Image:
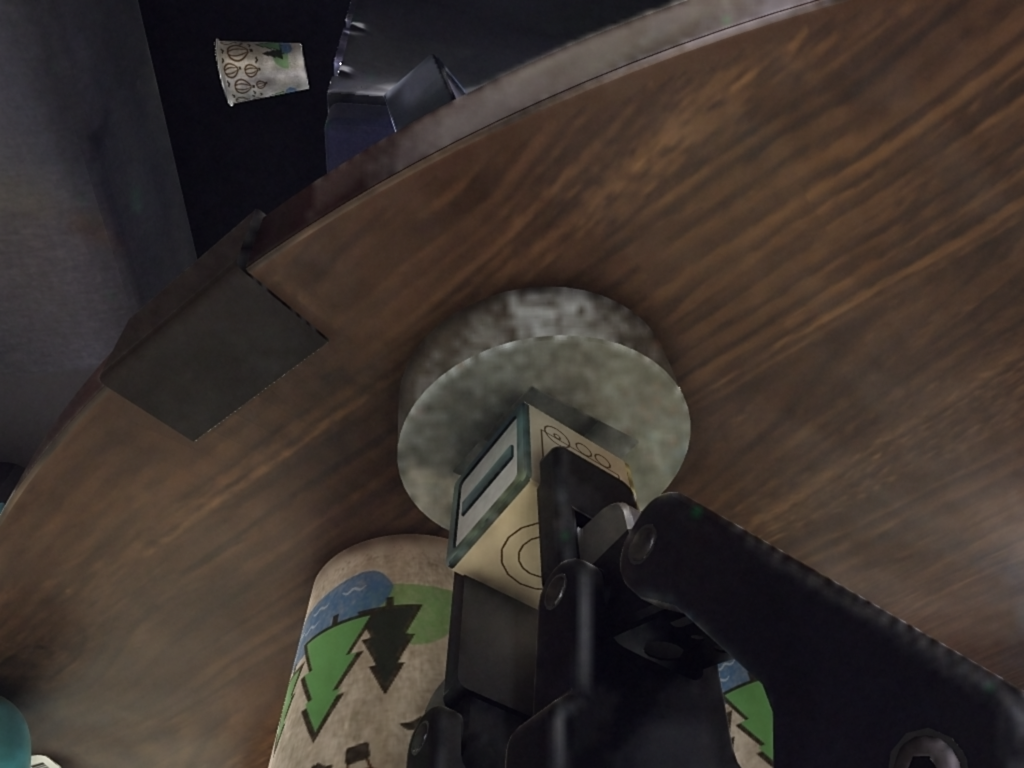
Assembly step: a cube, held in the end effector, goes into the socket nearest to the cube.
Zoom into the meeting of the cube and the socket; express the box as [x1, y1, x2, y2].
[310, 230, 730, 650]
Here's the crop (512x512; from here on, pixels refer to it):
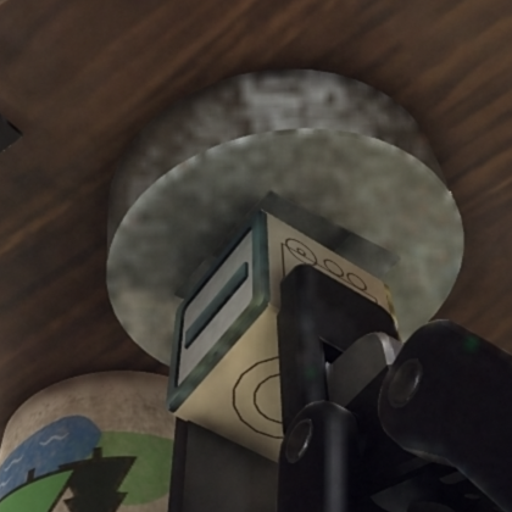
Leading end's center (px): (281, 296)
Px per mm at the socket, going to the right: 4.9
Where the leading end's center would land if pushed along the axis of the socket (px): (277, 276)
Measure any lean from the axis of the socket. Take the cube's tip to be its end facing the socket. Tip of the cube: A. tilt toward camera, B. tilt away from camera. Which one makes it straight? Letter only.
A
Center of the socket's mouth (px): (287, 276)
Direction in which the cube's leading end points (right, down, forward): [0.00, -0.49, 0.87]
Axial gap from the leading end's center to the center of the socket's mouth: 5.5 mm
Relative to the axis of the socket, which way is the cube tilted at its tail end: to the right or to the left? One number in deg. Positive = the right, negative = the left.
-4
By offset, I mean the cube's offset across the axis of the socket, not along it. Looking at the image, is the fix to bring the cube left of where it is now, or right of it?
The fix is to bring it right.
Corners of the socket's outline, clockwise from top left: (268, 189), (402, 257), (303, 349), (172, 294)
